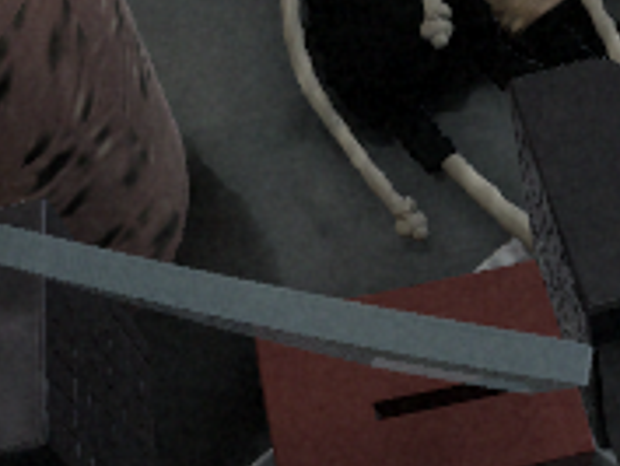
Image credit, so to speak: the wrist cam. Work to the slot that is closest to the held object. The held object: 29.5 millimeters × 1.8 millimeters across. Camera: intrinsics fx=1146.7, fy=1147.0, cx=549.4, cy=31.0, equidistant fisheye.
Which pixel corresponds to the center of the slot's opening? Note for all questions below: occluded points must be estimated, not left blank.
[454, 394]
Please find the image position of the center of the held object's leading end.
[452, 376]
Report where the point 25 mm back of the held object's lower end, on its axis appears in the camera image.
[444, 373]
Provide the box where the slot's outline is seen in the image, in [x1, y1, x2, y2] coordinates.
[372, 368, 537, 420]
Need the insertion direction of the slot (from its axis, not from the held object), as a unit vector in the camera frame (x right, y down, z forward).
[-0.03, 0.52, 0.86]
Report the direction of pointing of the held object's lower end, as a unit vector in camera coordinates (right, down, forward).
[-0.03, 0.31, 0.95]
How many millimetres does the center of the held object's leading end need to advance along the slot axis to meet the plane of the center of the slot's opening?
Hard to tell when looking along the axis: roughly 0 to 18 mm. A side view would settle it.
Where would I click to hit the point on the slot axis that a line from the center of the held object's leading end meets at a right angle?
[453, 388]
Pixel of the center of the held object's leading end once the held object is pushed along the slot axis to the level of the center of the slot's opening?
[453, 382]
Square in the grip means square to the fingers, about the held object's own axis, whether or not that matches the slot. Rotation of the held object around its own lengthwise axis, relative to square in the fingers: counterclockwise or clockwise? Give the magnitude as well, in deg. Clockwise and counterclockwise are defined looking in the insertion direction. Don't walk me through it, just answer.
25° clockwise
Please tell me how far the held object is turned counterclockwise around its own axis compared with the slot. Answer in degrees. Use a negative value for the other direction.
-23
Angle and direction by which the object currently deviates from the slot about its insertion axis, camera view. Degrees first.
23° clockwise
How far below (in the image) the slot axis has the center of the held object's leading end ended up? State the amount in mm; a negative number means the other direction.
-2.4
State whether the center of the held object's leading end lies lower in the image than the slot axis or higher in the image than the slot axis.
higher
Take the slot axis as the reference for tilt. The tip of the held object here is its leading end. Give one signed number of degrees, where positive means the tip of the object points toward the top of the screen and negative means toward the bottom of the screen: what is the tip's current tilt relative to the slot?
13
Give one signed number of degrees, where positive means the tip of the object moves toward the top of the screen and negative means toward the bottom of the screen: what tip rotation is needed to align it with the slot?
-13
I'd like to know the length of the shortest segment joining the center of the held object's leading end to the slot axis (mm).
2.4
